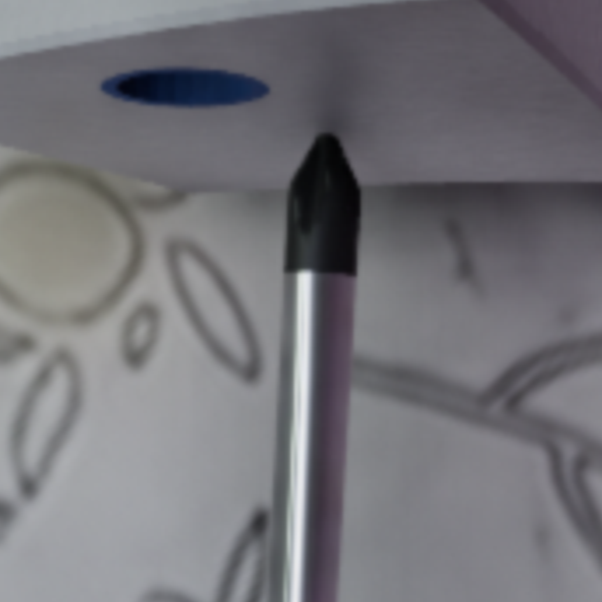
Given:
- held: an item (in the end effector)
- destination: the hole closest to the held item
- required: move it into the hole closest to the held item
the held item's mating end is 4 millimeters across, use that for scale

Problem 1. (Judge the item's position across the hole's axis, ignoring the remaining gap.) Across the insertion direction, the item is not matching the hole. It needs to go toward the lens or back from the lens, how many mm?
Toward the lens, 8.8 mm.
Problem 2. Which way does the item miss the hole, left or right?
right
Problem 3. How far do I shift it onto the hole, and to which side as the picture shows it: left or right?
7.2 mm to the left
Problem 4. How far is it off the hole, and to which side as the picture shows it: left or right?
7.2 mm to the right
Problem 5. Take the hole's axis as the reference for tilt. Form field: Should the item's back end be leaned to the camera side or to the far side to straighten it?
The back end should be leaned 2° to the camera side.
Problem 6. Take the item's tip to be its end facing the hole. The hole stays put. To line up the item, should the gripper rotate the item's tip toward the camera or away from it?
Rotate the tip 2° away from the camera.
